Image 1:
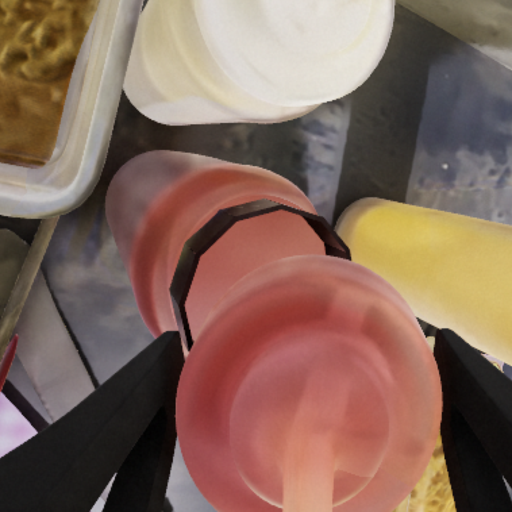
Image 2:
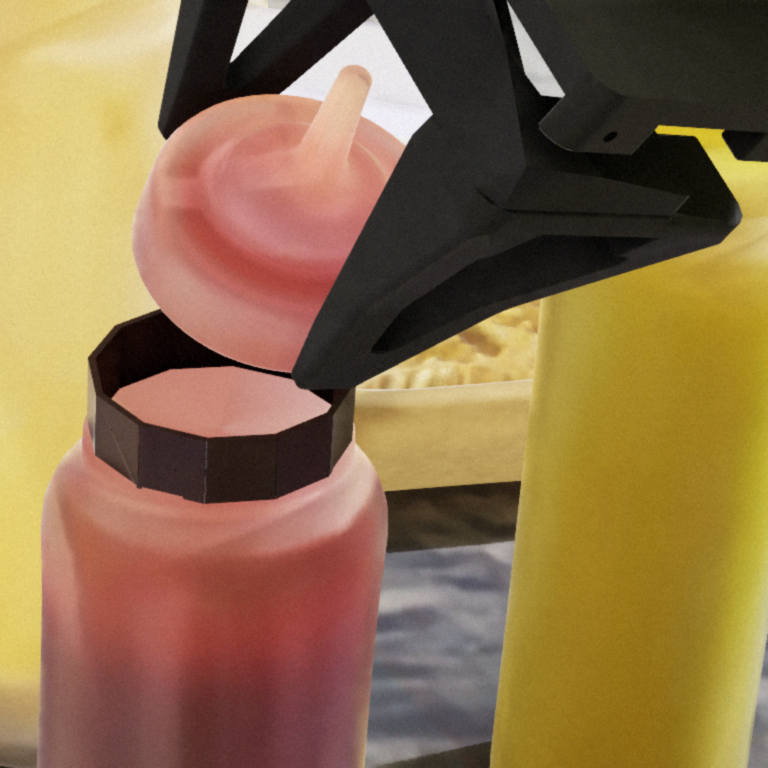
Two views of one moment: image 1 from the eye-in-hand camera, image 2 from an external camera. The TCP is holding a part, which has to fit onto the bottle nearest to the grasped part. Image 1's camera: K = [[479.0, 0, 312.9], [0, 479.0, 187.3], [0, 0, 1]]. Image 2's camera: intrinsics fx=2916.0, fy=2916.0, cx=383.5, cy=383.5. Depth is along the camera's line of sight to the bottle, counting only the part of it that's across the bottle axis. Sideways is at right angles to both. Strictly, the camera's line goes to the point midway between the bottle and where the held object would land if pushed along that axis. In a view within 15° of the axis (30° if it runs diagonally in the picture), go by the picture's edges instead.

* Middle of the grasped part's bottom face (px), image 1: [309, 375]
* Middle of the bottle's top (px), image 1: [275, 297]
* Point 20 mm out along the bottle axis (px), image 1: [308, 324]
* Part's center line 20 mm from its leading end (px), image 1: [308, 427]
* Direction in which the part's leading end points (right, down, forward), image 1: [0.00, -0.10, 0.99]
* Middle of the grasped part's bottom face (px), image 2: [280, 257]
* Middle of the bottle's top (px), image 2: [220, 368]
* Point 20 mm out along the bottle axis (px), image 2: [225, 275]
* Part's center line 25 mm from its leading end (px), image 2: [315, 175]
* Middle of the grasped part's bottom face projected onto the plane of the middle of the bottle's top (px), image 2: [274, 356]
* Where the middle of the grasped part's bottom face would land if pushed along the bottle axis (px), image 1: [274, 339]

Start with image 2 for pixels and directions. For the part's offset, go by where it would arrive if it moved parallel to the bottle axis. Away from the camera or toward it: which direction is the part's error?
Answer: Away from the camera.

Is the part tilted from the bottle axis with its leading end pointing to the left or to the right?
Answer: Left

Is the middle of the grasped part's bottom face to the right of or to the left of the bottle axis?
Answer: Right

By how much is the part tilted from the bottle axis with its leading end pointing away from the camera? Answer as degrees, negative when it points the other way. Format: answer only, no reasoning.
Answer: +23

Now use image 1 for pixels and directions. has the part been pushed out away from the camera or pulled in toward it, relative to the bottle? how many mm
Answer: pushed out away from the camera, 8.1 mm

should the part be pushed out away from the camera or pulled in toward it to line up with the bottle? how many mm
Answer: pulled in toward the camera, 8.1 mm
